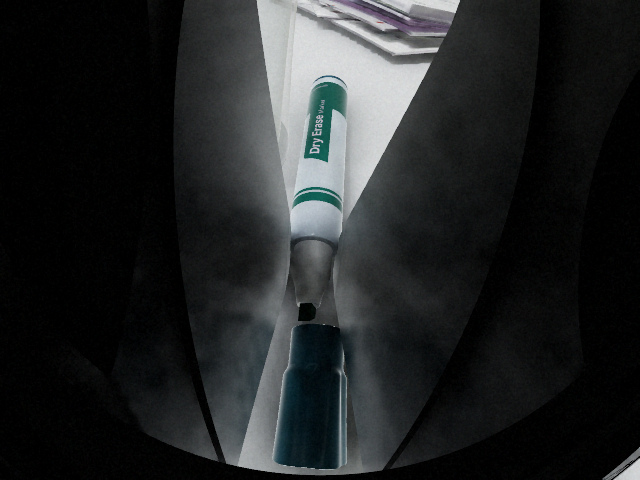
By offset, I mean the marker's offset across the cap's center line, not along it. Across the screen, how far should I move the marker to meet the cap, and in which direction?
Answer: 3 mm to the right
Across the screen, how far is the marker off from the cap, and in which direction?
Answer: 3 mm to the left
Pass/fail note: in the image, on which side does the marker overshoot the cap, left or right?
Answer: Left
